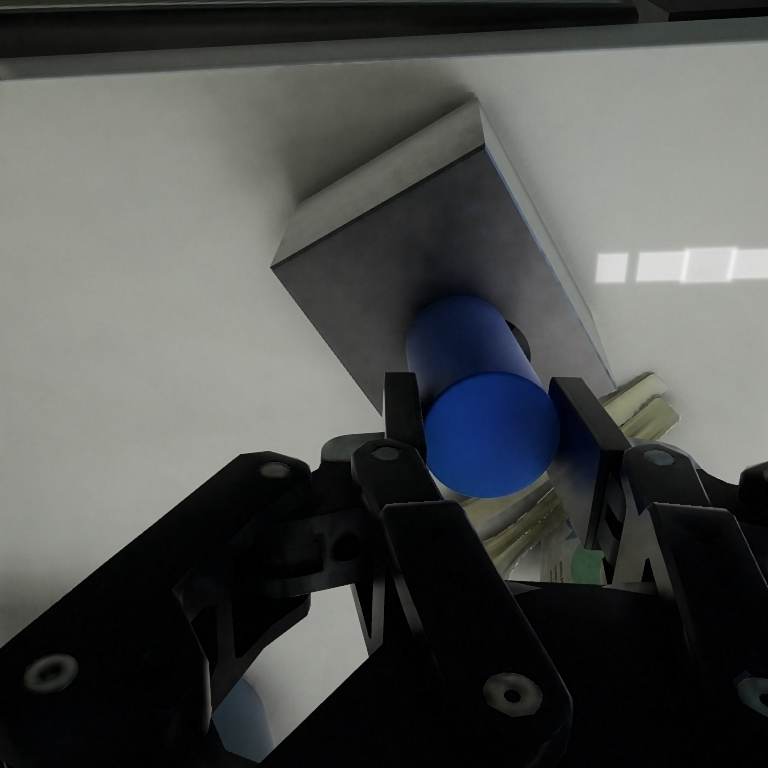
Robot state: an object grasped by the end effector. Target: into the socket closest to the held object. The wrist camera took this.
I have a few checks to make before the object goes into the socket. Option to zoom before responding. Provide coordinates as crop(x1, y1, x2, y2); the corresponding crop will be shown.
crop(310, 170, 680, 540)
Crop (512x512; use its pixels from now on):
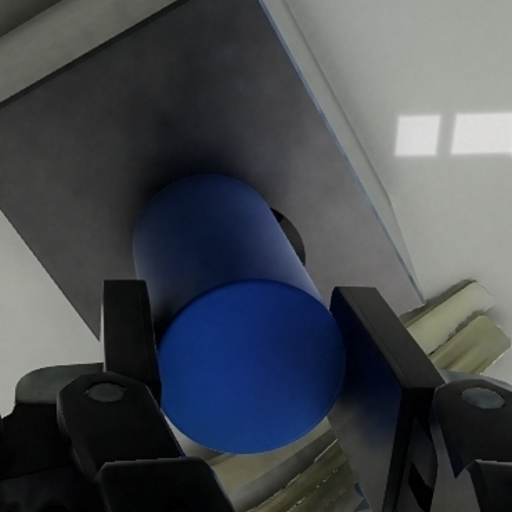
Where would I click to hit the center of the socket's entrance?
[232, 263]
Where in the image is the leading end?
[204, 243]
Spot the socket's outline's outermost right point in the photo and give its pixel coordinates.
[305, 258]
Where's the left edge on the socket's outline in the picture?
[159, 267]
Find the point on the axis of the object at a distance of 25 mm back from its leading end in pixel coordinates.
[220, 288]
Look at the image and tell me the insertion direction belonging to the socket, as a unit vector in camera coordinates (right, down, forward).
[0.06, -0.55, 0.83]
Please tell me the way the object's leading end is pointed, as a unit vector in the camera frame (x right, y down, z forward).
[-0.02, -0.38, 0.93]
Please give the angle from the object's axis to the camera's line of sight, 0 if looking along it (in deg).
20
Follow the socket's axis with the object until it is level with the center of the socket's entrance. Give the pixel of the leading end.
[204, 236]
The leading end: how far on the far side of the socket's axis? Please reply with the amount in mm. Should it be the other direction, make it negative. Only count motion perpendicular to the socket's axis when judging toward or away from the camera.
-7
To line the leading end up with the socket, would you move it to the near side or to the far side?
Far side
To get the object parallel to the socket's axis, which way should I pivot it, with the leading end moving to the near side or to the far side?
Near side
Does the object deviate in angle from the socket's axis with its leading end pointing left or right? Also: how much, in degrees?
6° left
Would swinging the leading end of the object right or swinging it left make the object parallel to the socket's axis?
Right
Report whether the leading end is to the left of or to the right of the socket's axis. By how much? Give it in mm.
5 mm left
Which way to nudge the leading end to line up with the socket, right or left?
Right
